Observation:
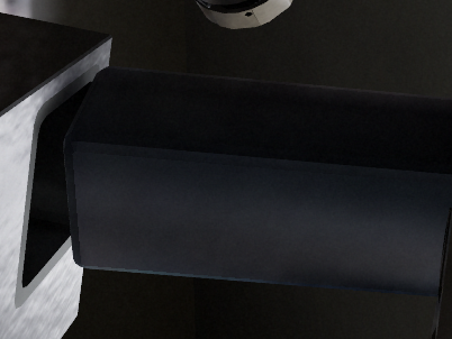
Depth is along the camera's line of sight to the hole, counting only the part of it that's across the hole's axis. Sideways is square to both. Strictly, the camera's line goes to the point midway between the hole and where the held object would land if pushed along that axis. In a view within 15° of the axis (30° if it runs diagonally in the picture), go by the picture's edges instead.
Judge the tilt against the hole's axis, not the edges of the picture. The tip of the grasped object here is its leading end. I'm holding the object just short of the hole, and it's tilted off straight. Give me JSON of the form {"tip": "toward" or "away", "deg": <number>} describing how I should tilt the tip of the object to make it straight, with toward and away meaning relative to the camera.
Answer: {"tip": "away", "deg": 4}

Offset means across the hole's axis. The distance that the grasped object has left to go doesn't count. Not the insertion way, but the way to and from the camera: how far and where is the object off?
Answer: 2 mm too close to the camera

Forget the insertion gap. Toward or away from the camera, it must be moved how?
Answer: Away from the camera

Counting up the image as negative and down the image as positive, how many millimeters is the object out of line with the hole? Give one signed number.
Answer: -4 mm

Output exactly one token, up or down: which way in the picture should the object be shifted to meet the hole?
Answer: down

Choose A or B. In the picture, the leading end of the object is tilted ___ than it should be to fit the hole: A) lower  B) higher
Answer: A
